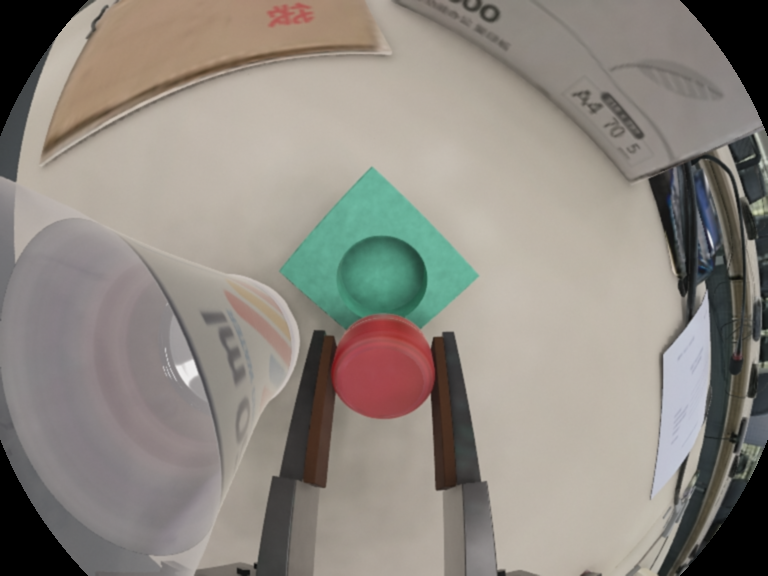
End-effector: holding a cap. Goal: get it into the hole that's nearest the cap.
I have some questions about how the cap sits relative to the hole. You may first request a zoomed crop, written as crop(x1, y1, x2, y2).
crop(280, 210, 540, 470)
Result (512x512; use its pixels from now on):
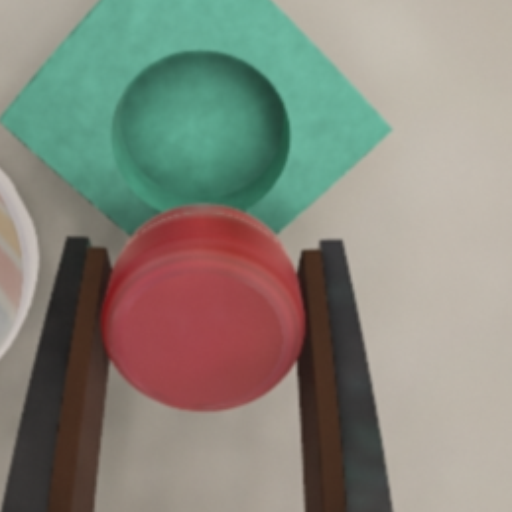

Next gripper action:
Tilt the cap's back end 5 deg further from the camera, pivoting on its leading end. Shift the cap 2.1 mm to the left and 22.5 mm nearer to the camera. Then slide it straight in.

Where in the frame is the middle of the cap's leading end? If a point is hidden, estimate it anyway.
(204, 286)

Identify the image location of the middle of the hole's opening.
(200, 139)

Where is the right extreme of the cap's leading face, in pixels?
(293, 289)

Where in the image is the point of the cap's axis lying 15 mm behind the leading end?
(202, 332)

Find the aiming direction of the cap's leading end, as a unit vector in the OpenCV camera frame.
[0.02, -0.26, 0.97]

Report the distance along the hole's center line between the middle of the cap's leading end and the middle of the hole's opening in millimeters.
14.2 mm

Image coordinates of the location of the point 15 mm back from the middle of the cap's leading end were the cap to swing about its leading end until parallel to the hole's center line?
(202, 338)

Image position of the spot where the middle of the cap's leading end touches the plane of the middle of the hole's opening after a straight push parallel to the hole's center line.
(205, 247)

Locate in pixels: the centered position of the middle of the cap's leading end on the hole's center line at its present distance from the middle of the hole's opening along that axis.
(198, 167)
